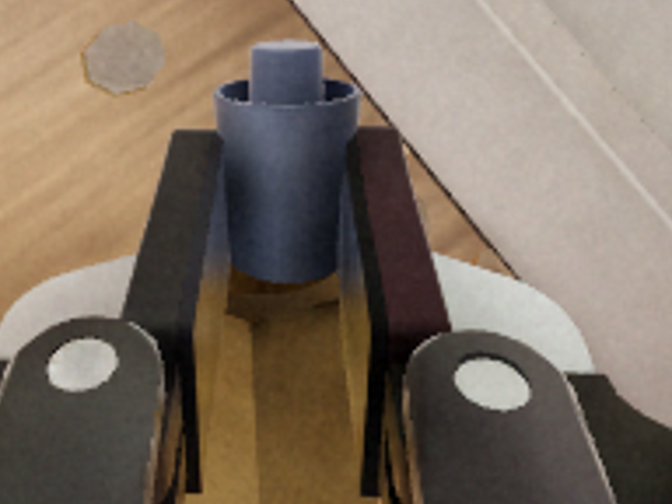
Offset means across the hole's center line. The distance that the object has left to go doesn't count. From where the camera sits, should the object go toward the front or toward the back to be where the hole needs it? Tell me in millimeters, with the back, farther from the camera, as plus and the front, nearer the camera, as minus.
+15.3 mm
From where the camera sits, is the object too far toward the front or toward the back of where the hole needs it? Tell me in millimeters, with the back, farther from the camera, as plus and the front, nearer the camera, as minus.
-15.3 mm
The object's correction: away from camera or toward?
Away from the camera.
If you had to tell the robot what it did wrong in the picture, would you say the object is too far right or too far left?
I'd say it's too far right.
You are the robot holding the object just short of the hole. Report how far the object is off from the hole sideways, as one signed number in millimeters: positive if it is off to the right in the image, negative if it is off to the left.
+3.5 mm
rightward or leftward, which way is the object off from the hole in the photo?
rightward
